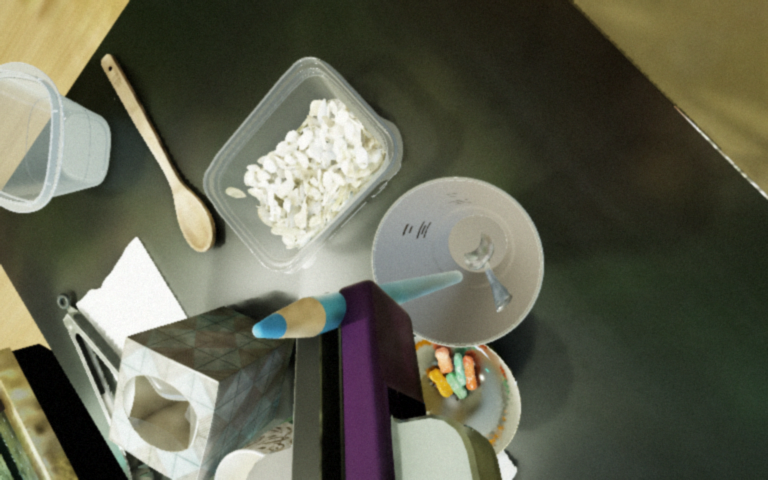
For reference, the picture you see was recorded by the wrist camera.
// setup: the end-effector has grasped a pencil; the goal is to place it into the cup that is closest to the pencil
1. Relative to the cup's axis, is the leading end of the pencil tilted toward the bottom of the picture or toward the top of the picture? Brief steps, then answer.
Leading end at (456, 276)
50 mm back along its center line: (438, 281)
If it were straight, that would be at (441, 293)
The difference has a component of 11.9 px toward the top of the picture
At about 2.24 px/mm, that's 11.9 / 2.24 = 5.3 mm
Its back end leans asin(5.3 / 50) = 6° that way, so its leading end points toward the bottom of the picture
=> down

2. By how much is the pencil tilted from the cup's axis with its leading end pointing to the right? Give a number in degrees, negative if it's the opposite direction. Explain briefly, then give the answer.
Leading end at (456, 276)
50 mm back along its center line: (438, 281)
If it were straight, that would be at (441, 293)
The difference has a component of 3.2 px to the left
At about 2.25 px/mm, that's 3.2 / 2.25 = 1.4 mm
Its back end leans asin(1.4 / 50) = 2° that way, so its leading end points to the right
=> 2

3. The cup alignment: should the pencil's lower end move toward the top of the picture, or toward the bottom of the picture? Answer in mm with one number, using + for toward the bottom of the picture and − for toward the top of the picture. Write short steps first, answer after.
Leading end at (456, 276), cup at (451, 263)
Gap along the axis ≈ 3.4 mm
Pushed straight in, it lands at (457, 275)
Its miss has a component of 12.2 px toward the bottom of the picture
Scale that way ≈ 1.73 px/mm
Offset = 12.2 / 1.73 = 7.1 mm
=> -7.1
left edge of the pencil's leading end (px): (450, 276)
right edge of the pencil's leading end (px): (463, 276)
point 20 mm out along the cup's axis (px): (446, 267)
